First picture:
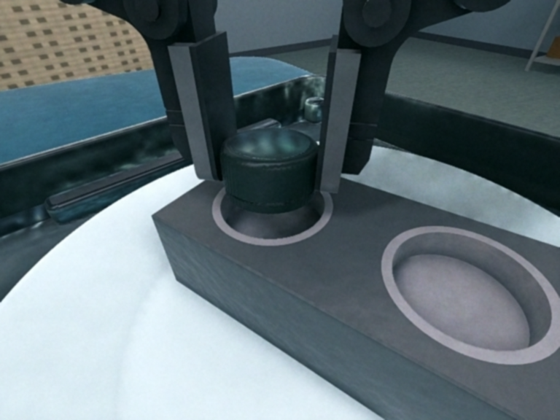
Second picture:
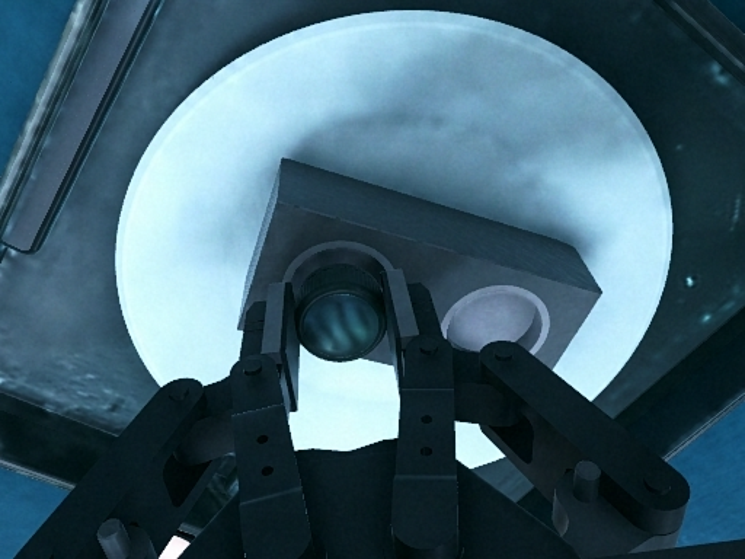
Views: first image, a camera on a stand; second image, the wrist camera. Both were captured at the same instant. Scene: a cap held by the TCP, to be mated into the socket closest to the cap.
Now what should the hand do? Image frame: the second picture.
Swing the cap's tail end 5° farther from the camera, pivoting on its leading end. Then slide it straight in.
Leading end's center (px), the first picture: (270, 188)
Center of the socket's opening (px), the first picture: (272, 202)
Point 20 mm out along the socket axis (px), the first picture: (269, 147)
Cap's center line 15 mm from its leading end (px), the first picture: (270, 144)
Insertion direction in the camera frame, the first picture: [0.02, 0.77, 0.64]
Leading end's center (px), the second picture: (339, 301)
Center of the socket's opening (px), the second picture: (340, 291)
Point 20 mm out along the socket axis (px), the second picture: (342, 328)
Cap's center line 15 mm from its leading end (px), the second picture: (341, 325)
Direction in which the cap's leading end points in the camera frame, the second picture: [-0.08, -0.48, 0.88]
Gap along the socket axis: 5 mm
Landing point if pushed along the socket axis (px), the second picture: (339, 291)
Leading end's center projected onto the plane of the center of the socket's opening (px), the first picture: (271, 202)
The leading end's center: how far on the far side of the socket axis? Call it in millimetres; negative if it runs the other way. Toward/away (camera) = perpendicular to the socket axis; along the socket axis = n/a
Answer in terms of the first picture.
0
